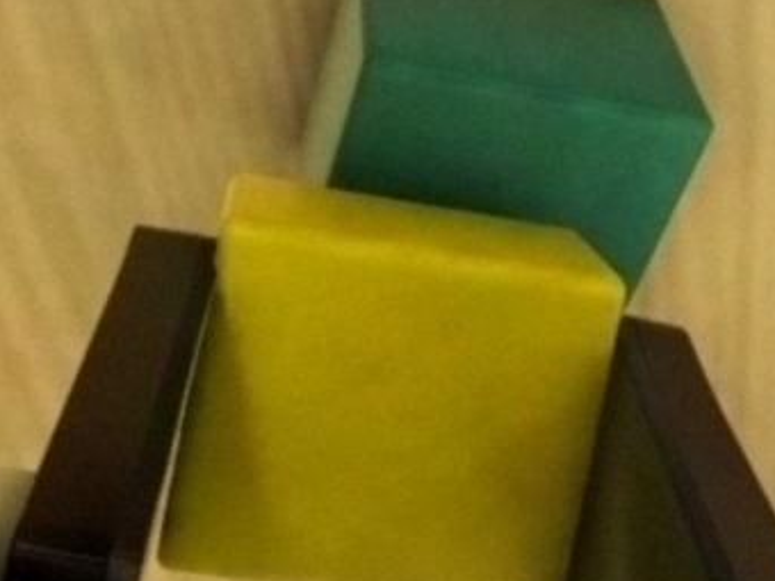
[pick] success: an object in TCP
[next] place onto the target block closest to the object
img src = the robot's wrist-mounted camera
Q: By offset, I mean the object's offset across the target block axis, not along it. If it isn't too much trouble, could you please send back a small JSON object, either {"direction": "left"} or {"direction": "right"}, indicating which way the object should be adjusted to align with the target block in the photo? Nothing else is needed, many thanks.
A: {"direction": "right"}
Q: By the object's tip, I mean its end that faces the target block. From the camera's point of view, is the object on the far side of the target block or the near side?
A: The far side
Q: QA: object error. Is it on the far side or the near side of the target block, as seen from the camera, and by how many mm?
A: Far side, 4 mm
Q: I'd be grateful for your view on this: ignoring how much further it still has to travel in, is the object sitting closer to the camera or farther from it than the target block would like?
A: farther
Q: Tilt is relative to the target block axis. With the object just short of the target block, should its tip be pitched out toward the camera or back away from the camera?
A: Out toward the camera
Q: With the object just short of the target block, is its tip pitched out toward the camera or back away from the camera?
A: Back away from the camera
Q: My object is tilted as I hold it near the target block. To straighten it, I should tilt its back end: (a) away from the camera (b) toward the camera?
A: a
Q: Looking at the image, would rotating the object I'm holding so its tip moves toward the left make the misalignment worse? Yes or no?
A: Yes
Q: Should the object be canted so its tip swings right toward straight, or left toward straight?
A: Right
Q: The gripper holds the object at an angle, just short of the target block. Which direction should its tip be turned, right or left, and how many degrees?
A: Right, 6 degrees
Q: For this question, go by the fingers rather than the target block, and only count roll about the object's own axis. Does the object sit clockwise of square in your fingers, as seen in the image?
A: No
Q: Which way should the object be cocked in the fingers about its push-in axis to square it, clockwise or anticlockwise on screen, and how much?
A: clockwise, 2°
